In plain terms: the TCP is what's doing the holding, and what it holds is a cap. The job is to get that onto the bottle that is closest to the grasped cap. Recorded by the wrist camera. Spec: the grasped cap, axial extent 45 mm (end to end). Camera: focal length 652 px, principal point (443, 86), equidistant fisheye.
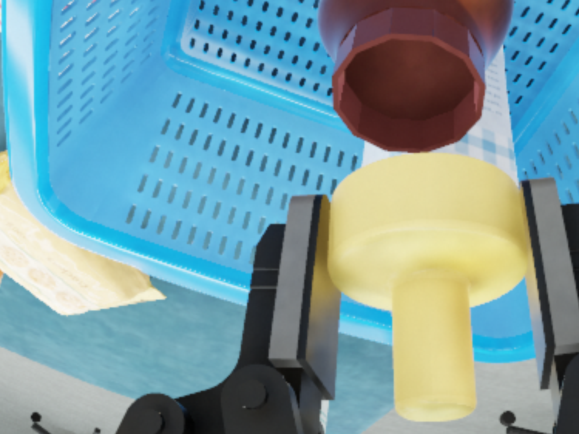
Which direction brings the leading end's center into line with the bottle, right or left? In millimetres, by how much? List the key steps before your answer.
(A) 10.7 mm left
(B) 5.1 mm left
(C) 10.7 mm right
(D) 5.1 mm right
Leading end at (426, 207), bottle at (407, 97)
Gap along the axis ≈ 20.1 mm
Pushed straight on, it lands at (428, 142)
Its miss has a component of 22.3 px right
Scale that way ≈ 4.39 px/mm
Offset = 22.3 / 4.39 = 5.1 mm
So: B
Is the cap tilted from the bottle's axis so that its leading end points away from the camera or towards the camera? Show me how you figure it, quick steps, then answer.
If it were straight, the cap would be seen about 49° from end-on
It's seen about 59° from end-on
Its back end leans 59 - 49 = 10° away from the camera, so its leading end points towards the camera
So: Towards
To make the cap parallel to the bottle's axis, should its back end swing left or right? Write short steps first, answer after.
Leading end at (426, 207)
30 mm back along its center line: (432, 340)
If it were straight, that would be at (422, 329)
The difference has a component of 11.0 px right
At about 5.39 px/mm, that's 11.0 / 5.39 = 2.0 mm
Its back end leans asin(2.0 / 30) = 4° that way, so its leading end points left
So: Left
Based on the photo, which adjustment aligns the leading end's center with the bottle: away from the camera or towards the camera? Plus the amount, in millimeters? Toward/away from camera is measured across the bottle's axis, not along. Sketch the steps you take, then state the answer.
Leading end at (426, 207), bottle at (407, 97)
Gap along the axis ≈ 20.1 mm
Pushed straight on, it lands at (428, 142)
Its miss has a component of 44.0 px away from the camera
Scale that way ≈ 3.29 px/mm
Offset = 44.0 / 3.29 = 13.4 mm
So: 13.4 mm towards
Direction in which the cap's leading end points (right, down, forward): [-0.05, -0.74, 0.67]
